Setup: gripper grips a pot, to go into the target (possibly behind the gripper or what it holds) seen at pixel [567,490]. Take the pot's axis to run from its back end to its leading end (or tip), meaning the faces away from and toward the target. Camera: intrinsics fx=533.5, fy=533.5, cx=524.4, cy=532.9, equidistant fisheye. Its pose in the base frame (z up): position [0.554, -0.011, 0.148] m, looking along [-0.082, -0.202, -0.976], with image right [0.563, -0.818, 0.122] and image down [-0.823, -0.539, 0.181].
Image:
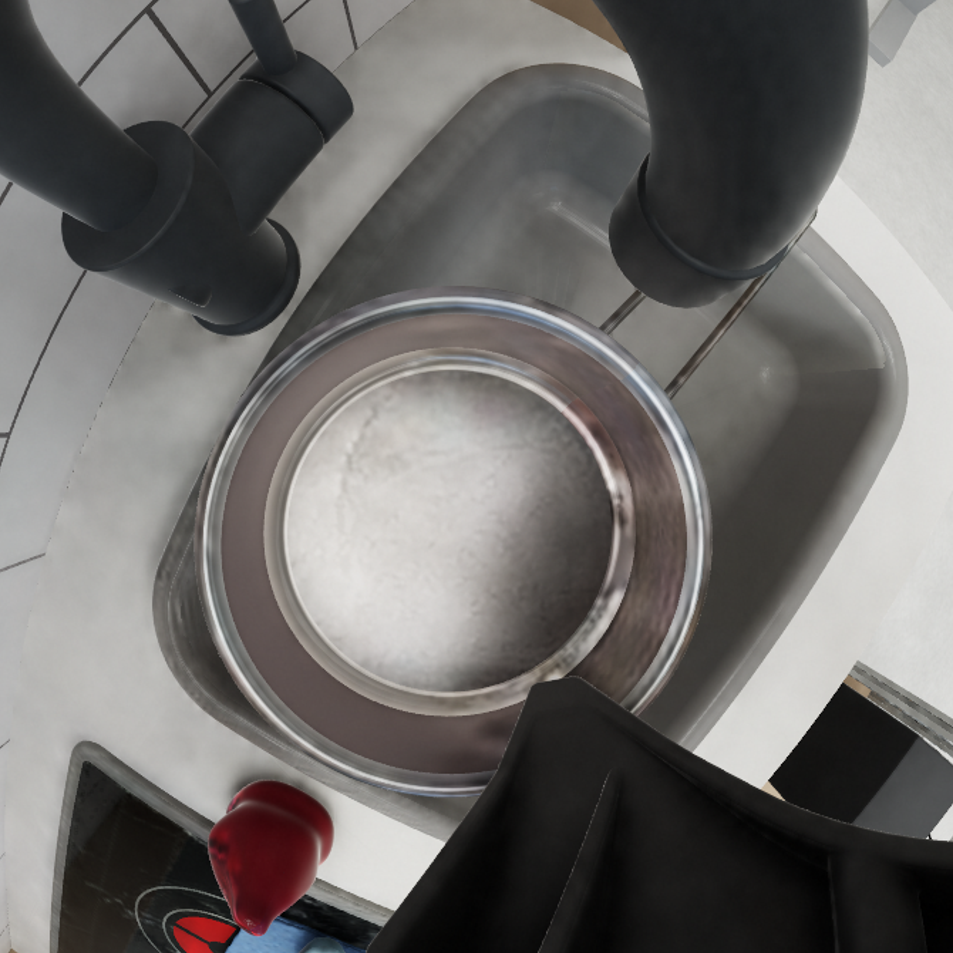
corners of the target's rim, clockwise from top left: (552, 52), (915, 365), (563, 873), (147, 652)
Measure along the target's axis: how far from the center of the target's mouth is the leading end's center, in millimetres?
Hard to tell when looking along the axis: about 7 to 22 mm. A side view would settle it.
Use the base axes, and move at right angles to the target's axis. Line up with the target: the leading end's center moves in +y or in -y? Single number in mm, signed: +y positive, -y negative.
-20.4
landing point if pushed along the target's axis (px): (453, 524)
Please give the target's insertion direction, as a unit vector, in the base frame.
[0.00, 0.00, -1.00]
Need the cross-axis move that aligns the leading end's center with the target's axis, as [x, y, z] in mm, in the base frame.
[24.9, -20.4, 0.0]
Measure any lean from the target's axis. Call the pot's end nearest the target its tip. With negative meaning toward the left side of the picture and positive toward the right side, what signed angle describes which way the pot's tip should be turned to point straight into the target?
+4°
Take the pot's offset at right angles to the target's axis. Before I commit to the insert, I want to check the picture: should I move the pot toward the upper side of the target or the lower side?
Move it toward the upper side in the picture.
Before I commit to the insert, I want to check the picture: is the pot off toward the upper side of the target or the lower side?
It's off toward the lower side in the picture.
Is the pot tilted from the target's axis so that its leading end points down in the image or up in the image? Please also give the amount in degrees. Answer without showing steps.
down, 1 degree
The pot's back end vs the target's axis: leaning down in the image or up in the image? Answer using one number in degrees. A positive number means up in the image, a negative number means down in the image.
+1
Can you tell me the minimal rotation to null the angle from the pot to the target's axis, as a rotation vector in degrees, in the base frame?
[-3, -3, 0]
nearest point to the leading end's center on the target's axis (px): (583, 498)
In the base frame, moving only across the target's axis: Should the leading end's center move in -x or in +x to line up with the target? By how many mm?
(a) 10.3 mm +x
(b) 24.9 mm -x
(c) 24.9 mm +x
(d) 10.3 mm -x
c
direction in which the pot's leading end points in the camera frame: [-0.19, -0.16, 0.97]
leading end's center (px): (452, 538)
